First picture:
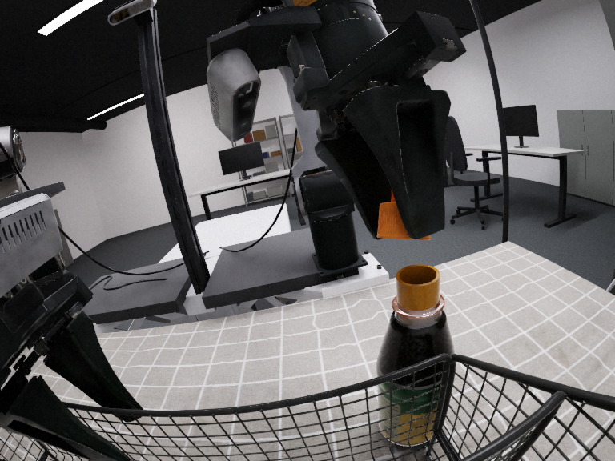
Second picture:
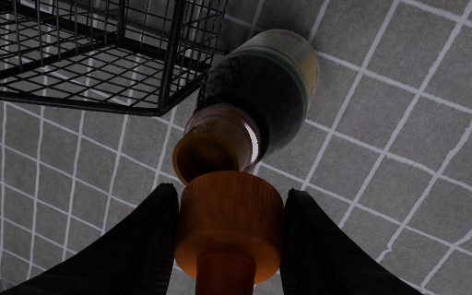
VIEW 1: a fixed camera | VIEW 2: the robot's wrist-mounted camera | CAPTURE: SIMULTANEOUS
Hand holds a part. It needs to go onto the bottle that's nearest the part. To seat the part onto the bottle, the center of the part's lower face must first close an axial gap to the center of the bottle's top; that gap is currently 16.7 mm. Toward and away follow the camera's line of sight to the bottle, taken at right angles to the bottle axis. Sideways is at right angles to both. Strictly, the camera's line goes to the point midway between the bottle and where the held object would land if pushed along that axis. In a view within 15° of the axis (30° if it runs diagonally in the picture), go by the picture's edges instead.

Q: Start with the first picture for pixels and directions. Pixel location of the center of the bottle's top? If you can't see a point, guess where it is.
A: (417, 274)
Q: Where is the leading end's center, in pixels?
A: (403, 238)
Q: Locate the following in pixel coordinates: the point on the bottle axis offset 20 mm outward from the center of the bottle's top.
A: (416, 241)
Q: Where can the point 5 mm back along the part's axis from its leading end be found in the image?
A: (404, 229)
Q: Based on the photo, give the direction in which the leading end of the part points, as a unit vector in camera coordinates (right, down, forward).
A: [-0.04, 1.00, 0.00]
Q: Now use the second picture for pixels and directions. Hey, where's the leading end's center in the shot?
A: (231, 205)
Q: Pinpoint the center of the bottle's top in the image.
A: (204, 165)
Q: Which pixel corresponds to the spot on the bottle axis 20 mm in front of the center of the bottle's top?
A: (182, 194)
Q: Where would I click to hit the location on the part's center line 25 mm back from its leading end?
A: (224, 280)
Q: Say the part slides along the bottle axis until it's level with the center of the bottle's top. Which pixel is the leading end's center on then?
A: (245, 179)
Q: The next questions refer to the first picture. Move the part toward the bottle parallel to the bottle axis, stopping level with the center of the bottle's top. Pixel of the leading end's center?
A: (405, 264)
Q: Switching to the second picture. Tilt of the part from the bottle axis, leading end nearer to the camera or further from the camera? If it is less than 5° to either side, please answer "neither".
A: nearer
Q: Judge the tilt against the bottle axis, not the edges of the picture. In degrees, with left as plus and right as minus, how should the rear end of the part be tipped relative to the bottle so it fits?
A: +18°
